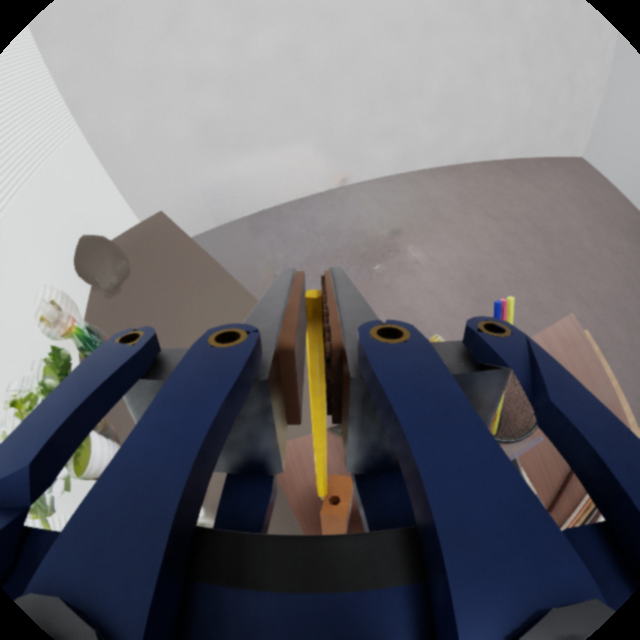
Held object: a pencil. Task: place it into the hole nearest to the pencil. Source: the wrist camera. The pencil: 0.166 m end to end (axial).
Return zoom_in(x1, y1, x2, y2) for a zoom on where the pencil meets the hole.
zoom_in(290, 440, 390, 540)
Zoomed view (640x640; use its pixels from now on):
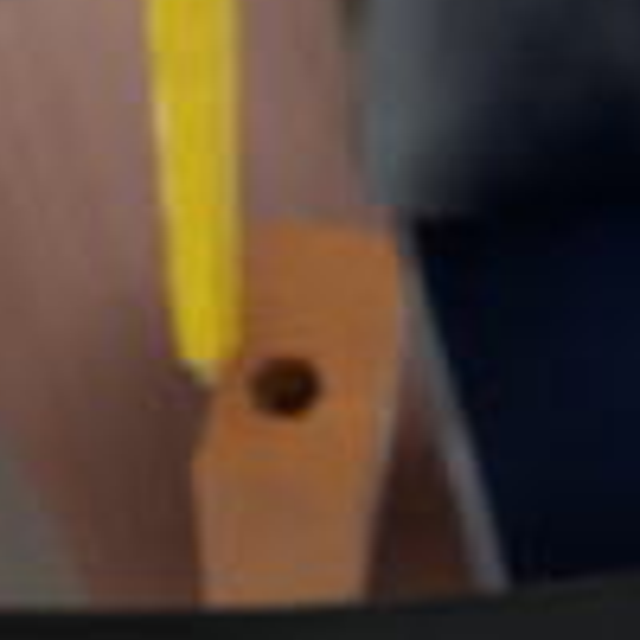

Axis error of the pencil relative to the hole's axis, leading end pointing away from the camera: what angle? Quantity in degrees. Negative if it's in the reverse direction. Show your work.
Leading end at [208, 379]
50 mm back along its center line: [198, 179]
If it were straight, that would be at [190, 147]
The difference has a component of 31.0 px closer to the camera
At about 8.18 px/mm, that's 31.0 / 8.18 = 3.8 mm
Its rear end leans asin(3.8 / 50) = 4° that way, so its leading end points farther from the camera
Final answer: +4

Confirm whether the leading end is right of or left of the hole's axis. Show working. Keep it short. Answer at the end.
Leading end at [208, 379], hole at [285, 386]
Gap along the axis ≈ 2.1 mm
Pushed straight in, it lands at [208, 387]
Its miss has a component of 76.7 px left
Scale that way ≈ 8.54 px/mm
Offset = 76.7 / 8.54 = 9.0 mm
Final answer: Left

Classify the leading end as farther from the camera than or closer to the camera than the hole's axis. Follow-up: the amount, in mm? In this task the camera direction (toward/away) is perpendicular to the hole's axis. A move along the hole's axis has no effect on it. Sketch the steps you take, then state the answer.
Leading end at [208, 379], hole at [285, 386]
Gap along the axis ≈ 2.1 mm
Pushed straight in, it lands at [208, 387]
Its miss has a component of 2.5 px farther from the camera
Scale that way ≈ 7.07 px/mm
Offset = 2.5 / 7.07 = 0.4 mm
Final answer: 0.4 mm farther
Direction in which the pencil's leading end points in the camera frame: [0.03, 0.86, 0.51]
